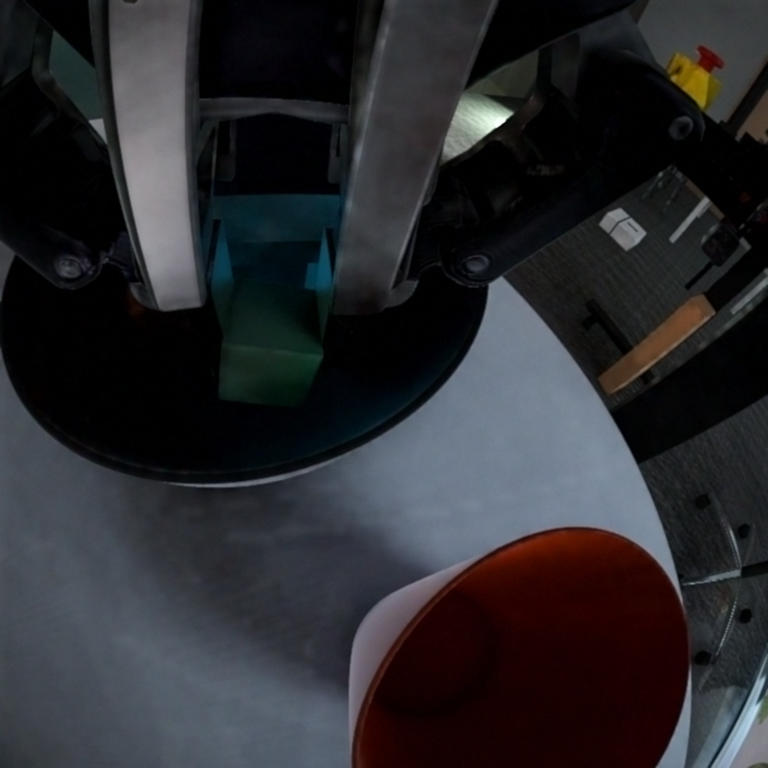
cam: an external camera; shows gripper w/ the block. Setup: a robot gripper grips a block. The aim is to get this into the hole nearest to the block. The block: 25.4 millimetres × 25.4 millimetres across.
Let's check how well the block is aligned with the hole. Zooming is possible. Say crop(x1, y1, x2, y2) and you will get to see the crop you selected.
crop(160, 200, 380, 420)
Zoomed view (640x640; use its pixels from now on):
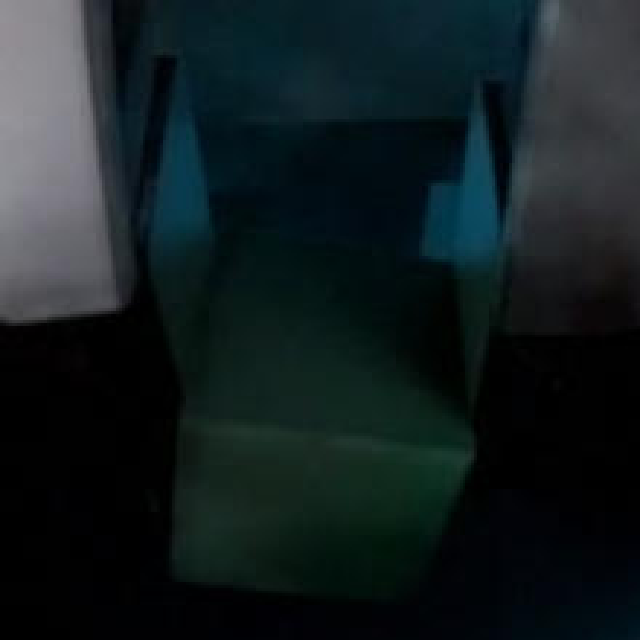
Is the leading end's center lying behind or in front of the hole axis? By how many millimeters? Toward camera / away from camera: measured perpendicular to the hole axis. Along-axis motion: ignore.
Behind, 1.7 mm
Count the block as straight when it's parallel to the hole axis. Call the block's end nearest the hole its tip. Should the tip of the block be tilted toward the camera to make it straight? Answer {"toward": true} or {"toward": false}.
{"toward": true}
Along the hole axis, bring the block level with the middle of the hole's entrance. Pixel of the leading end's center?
(319, 294)
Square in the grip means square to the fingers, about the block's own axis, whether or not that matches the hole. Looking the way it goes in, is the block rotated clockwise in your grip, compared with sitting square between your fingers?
Yes
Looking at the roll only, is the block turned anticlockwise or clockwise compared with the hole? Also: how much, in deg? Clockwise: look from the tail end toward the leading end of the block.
Clockwise, 8°
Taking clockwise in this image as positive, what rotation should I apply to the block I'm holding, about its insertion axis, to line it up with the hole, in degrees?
-8°
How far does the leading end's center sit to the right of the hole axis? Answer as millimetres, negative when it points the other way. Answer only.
0.2
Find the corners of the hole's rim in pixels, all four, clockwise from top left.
(171, 195), (466, 182), (434, 357), (191, 374)
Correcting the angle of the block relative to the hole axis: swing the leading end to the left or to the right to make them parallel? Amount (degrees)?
Left, 7°
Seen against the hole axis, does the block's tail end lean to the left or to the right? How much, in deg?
Left, 7°
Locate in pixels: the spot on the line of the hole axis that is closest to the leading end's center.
(318, 316)
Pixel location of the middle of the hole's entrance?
(316, 284)
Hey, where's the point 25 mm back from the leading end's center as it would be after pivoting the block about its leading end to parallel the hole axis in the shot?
(345, 536)
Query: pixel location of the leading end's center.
(322, 326)
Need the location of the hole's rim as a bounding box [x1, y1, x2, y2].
[171, 182, 466, 374]
